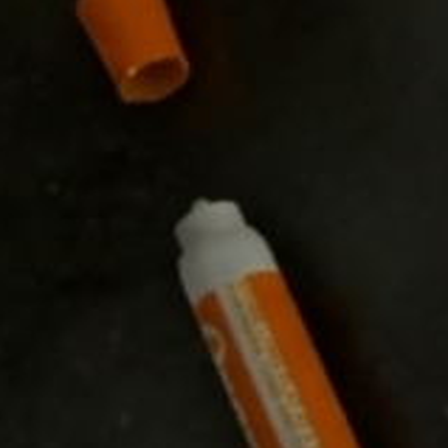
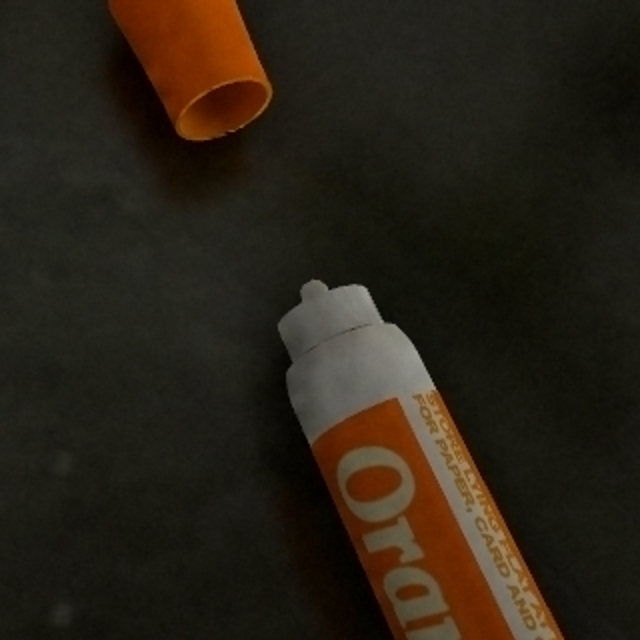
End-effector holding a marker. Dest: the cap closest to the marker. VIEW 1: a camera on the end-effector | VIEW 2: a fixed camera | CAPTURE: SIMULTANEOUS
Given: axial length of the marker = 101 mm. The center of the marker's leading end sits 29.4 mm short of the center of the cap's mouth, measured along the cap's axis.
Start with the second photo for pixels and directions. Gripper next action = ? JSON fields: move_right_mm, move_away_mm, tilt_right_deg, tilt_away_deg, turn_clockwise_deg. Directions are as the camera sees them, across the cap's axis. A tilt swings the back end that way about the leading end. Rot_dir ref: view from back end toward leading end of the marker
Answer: {"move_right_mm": -0.3, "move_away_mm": 2.5, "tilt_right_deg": 0, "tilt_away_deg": 1, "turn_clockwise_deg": 0}
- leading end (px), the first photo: (198, 200)
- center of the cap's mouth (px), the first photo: (154, 80)
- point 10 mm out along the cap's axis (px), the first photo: (171, 119)
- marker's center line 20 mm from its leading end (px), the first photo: (239, 294)
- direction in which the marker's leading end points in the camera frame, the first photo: [-0.40, -0.90, 0.19]
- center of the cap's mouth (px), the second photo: (223, 110)
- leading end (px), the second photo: (308, 281)
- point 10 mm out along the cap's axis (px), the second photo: (251, 167)
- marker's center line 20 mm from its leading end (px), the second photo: (376, 423)
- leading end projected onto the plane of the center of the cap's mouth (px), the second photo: (222, 101)
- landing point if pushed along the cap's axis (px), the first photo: (144, 79)
